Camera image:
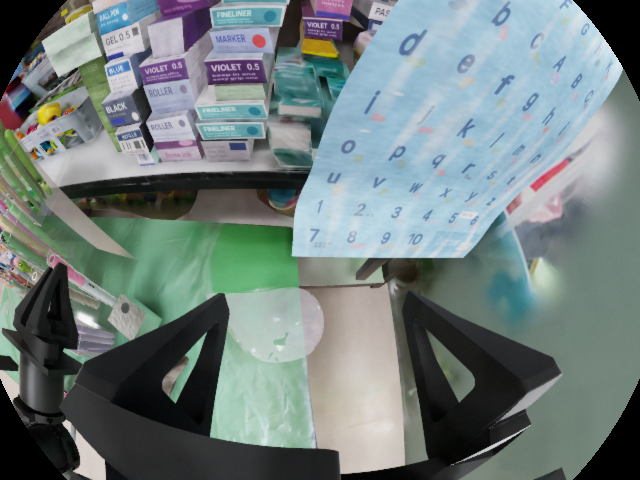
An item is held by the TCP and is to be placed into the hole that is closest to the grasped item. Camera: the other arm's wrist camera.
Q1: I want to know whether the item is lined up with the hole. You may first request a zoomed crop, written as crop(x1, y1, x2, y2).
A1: crop(80, 240, 180, 340)
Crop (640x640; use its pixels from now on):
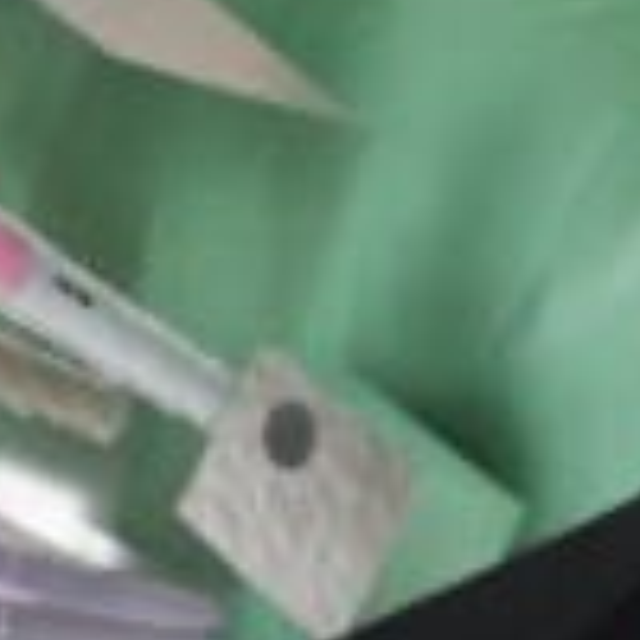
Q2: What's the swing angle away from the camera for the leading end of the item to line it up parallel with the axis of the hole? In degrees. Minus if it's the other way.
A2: -2
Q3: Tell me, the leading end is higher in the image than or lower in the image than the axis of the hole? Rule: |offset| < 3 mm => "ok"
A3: ok
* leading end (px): [216, 398]
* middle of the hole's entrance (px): [289, 435]
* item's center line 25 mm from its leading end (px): [158, 363]
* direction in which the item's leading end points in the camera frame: [-0.20, 0.50, 0.84]
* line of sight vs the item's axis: 38°
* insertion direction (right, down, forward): [-0.16, 0.43, 0.89]
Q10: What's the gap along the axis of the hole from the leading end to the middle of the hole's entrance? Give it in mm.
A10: Hard to tell at this size: roughly 23 to 66 mm. A closer look would settle it.
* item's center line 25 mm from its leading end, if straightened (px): [152, 372]
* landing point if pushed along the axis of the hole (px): [289, 427]
